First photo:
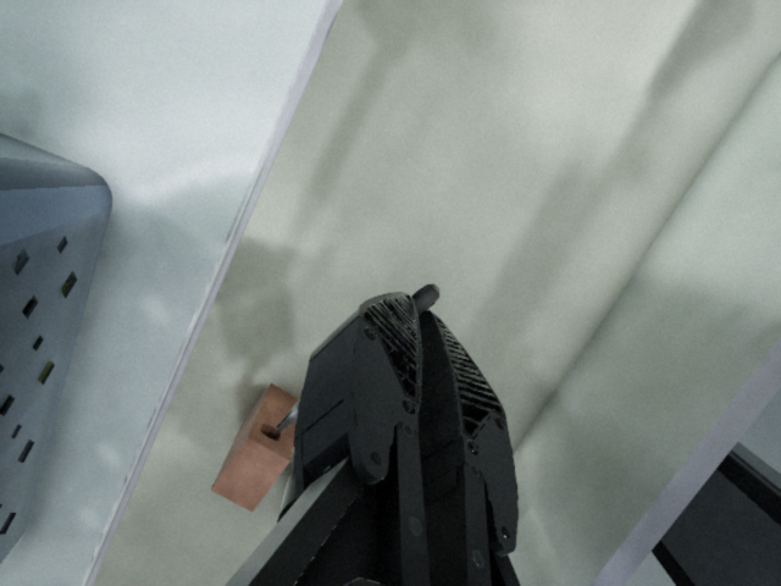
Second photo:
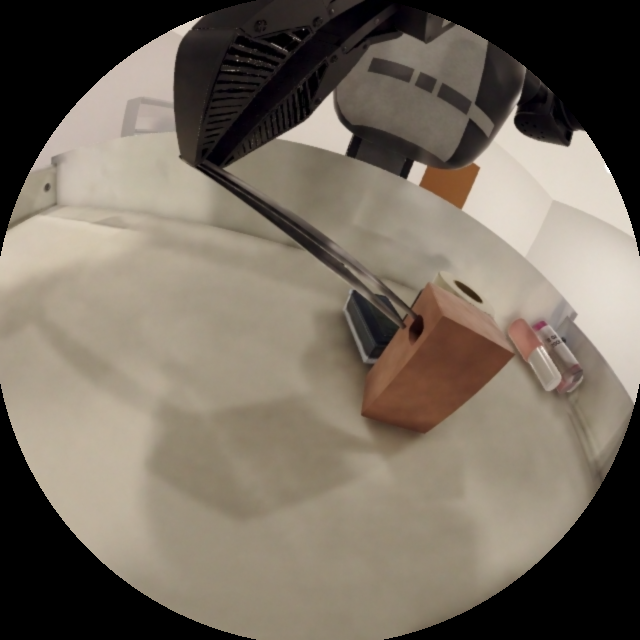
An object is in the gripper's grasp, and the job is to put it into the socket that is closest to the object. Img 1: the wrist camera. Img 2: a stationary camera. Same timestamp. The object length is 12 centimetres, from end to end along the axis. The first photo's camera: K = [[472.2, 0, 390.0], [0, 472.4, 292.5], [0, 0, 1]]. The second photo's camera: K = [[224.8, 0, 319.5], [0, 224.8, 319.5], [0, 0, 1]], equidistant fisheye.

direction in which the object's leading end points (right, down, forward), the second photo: [0.78, 0.63, 0.06]
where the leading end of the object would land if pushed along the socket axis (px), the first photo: (273, 434)
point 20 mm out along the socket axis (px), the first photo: (291, 403)
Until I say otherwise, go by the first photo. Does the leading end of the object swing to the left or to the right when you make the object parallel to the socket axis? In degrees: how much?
9° right
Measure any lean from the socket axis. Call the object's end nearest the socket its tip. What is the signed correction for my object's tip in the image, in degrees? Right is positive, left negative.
9°
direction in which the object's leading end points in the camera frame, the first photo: [-0.66, 0.61, 0.44]
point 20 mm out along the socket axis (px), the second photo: (365, 307)
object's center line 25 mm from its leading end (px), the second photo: (357, 276)
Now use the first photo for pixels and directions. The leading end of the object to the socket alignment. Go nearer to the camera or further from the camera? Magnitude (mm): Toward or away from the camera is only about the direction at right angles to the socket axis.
0.4 mm further
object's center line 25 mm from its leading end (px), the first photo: (303, 406)
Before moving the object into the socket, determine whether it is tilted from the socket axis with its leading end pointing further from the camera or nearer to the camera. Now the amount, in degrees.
15° further
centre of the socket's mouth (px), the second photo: (415, 329)
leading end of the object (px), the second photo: (410, 322)
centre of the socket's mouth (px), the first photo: (270, 432)
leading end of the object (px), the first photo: (275, 430)
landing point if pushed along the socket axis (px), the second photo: (416, 325)
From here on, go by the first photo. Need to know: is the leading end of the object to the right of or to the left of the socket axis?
right
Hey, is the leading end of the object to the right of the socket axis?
yes
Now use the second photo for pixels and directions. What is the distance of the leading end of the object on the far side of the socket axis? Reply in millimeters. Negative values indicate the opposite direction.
1.0
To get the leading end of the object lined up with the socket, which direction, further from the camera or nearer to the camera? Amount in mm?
1.0 mm nearer
